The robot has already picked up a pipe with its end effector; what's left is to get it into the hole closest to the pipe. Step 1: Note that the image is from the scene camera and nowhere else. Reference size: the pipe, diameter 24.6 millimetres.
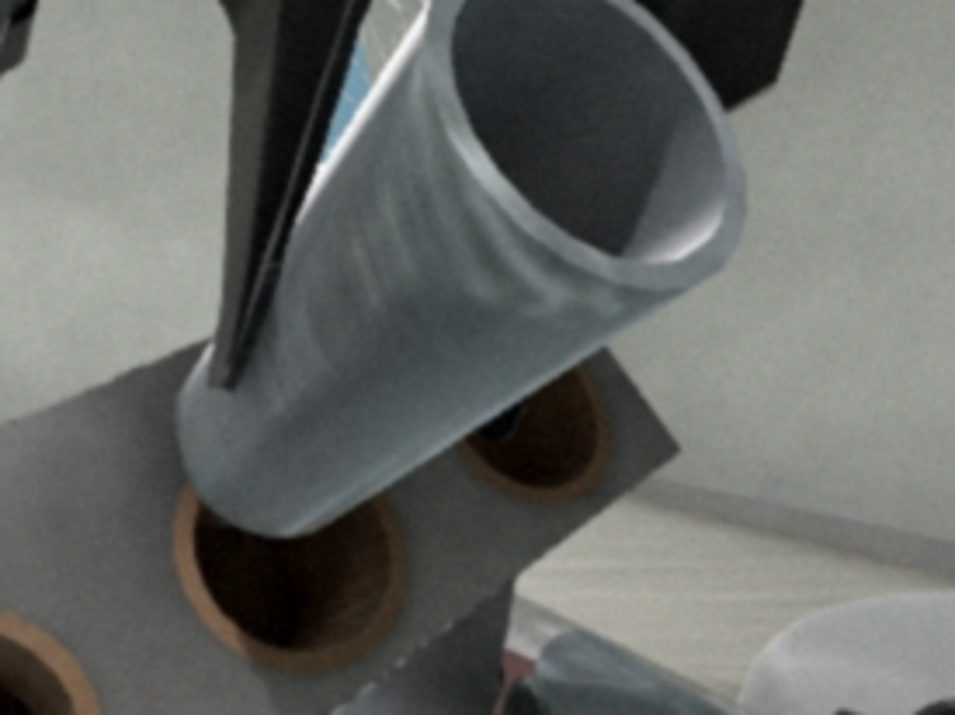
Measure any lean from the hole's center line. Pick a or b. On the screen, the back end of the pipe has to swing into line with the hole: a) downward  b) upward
b

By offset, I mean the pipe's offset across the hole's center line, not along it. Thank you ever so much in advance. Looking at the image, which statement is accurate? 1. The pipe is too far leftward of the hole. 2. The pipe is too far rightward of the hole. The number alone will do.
1

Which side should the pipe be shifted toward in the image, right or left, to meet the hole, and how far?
Right, 6.7 mm

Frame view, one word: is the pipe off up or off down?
up
